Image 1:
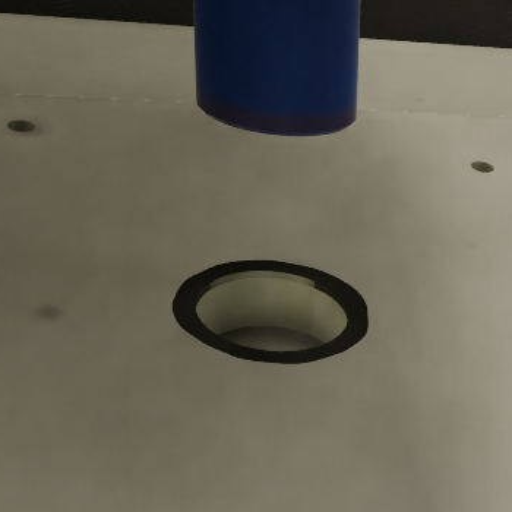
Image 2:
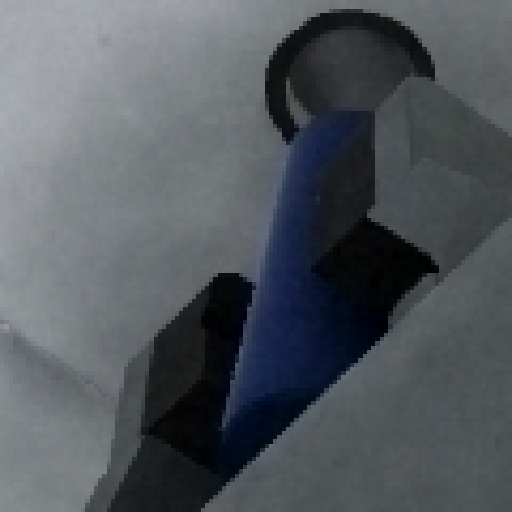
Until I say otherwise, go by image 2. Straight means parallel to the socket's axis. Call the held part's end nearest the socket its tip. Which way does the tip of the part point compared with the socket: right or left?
Right
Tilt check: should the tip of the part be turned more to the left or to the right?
left
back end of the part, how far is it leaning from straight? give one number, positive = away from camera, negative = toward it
+6°
